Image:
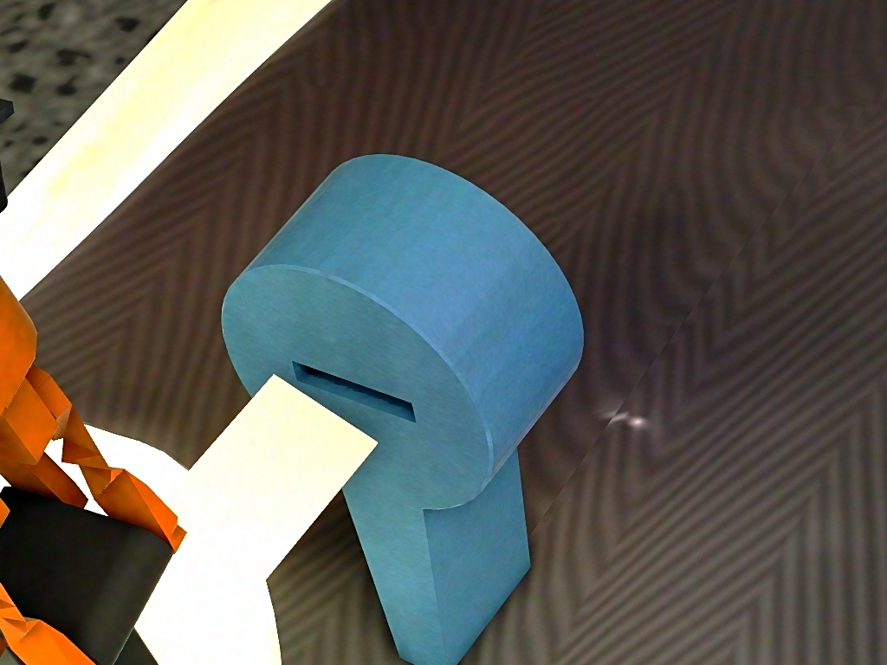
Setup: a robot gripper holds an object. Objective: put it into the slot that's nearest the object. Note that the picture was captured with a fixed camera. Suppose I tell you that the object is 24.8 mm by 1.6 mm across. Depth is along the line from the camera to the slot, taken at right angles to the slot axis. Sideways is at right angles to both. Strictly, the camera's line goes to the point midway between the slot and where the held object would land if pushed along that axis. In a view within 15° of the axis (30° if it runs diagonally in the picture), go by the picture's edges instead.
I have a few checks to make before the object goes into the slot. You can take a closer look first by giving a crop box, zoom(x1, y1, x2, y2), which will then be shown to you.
zoom(70, 165, 570, 665)
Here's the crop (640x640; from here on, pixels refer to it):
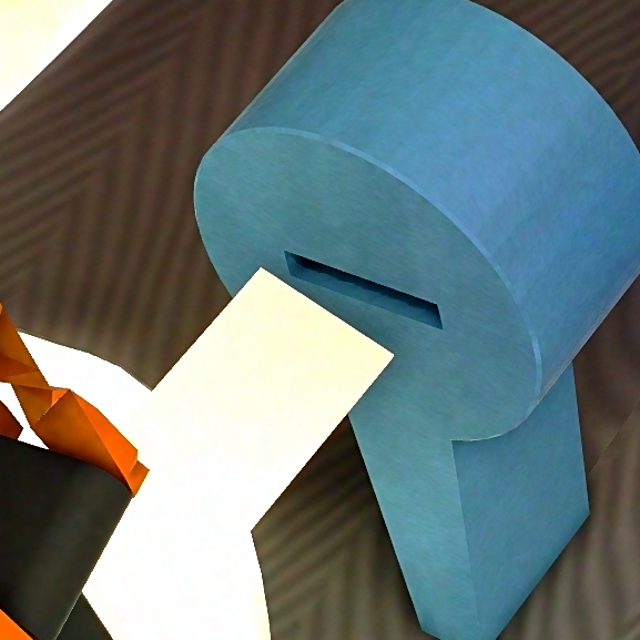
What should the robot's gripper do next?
Swing the object's rear end 7.0 degrees away from the camera, pivoting on its leading end. Roll it 24.3 degrees counterclockwise, as seen from its rear end. Shift the object 0.20 cm right and 0.37 cm towards the camera. Then push it straight in.
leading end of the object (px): (326, 312)
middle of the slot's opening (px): (362, 289)
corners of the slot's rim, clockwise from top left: (283, 250), (437, 304), (443, 330), (290, 275)
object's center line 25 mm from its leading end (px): (241, 412)
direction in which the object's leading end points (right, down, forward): [0.49, -0.59, 0.65]
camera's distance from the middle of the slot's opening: 62.3 cm
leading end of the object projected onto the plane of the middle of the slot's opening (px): (344, 290)
